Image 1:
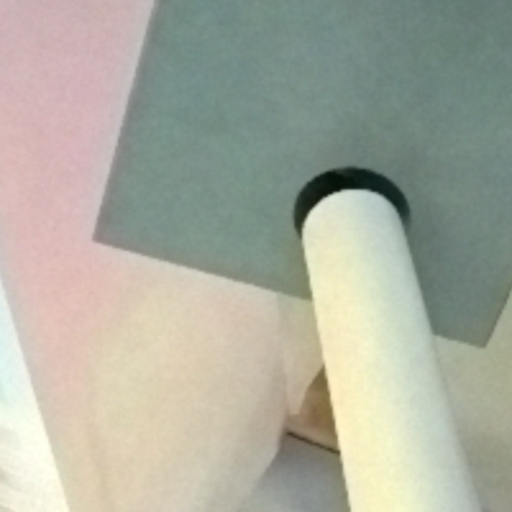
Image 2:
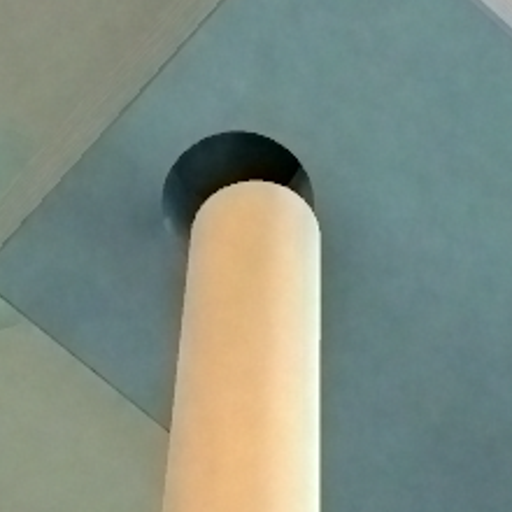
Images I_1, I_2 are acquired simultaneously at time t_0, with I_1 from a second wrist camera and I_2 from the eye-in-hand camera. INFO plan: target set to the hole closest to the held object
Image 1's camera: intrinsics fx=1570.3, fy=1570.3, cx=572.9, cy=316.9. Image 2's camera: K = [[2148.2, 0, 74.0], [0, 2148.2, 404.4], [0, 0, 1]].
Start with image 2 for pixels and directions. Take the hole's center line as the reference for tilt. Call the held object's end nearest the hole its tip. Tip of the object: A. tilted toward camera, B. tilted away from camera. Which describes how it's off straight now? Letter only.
A

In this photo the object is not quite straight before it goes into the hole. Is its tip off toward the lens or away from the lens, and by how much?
Toward the lens, 10°

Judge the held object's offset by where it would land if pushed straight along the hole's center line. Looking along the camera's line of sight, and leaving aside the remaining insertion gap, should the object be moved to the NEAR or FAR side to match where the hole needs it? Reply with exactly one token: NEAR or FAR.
NEAR

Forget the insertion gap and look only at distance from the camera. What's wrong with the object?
Too far from the camera.

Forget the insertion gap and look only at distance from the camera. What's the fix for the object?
Move it toward the camera.

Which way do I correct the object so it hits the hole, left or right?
left

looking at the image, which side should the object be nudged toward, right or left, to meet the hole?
left

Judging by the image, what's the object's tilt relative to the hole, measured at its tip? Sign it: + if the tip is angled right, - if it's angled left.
2°

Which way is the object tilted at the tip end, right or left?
Right

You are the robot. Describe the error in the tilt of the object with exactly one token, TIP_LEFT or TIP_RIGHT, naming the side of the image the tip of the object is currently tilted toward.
TIP_RIGHT
